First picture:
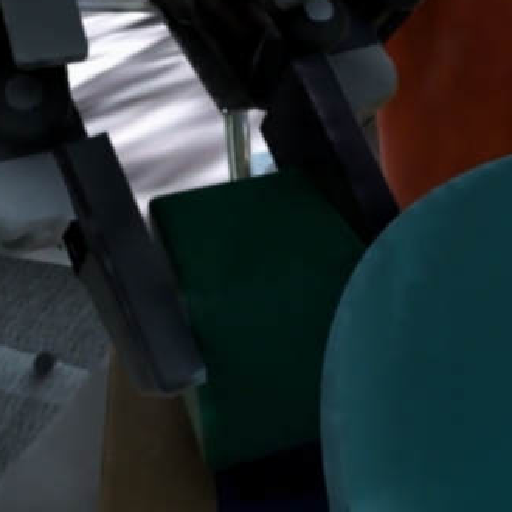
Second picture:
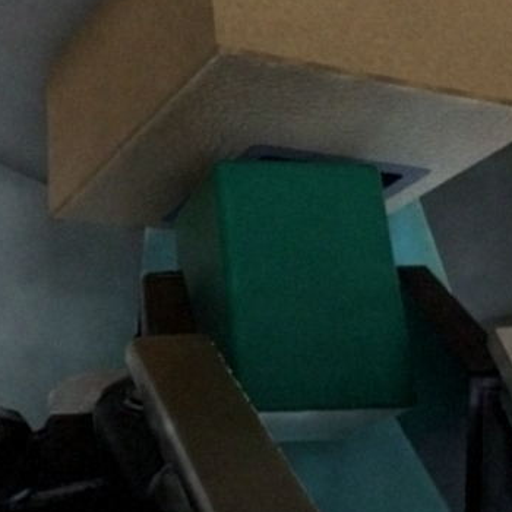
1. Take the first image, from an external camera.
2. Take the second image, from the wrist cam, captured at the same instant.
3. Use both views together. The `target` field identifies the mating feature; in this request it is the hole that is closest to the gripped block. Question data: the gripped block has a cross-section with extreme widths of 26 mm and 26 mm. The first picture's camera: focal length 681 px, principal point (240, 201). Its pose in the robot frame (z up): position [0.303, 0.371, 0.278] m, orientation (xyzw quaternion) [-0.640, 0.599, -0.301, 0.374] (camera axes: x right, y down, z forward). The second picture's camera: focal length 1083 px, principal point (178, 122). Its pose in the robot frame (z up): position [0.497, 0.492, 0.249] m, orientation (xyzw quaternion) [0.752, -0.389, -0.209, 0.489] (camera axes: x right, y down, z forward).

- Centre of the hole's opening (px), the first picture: (308, 421)
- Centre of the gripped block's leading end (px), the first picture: (259, 391)
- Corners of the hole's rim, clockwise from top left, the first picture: (223, 372), (365, 355), (410, 479), (238, 502)
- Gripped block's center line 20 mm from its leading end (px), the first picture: (255, 304)
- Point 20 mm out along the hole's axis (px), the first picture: (307, 334)
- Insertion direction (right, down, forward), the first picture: [0.06, 0.84, 0.54]
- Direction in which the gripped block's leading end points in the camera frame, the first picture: [0.05, 0.84, 0.54]
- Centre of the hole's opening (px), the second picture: (292, 196)
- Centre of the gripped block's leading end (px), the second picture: (271, 192)
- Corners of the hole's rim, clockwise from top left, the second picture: (183, 216), (262, 154), (407, 175), (317, 231)
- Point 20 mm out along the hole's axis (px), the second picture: (306, 315)
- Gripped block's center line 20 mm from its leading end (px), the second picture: (286, 317)
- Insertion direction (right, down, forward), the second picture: [-0.07, -0.90, 0.43]
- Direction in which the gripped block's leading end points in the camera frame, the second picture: [-0.07, -0.90, 0.42]
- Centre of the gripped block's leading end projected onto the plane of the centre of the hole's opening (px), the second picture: (270, 178)
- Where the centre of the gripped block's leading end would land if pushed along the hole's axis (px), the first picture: (260, 401)
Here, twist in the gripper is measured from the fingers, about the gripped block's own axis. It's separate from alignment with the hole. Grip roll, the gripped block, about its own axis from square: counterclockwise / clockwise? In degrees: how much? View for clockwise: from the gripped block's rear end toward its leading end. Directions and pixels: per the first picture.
10 degrees clockwise
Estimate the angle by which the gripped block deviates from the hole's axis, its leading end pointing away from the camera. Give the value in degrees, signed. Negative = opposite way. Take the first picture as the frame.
0
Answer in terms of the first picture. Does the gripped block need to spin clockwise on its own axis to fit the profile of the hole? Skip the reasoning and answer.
Yes
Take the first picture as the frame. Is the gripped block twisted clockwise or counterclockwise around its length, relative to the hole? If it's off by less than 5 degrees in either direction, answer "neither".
Counterclockwise
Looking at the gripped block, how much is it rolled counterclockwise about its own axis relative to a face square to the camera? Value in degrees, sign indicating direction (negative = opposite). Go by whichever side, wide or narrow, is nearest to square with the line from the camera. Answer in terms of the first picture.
17
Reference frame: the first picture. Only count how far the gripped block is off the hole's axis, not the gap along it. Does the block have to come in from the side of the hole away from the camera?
Yes
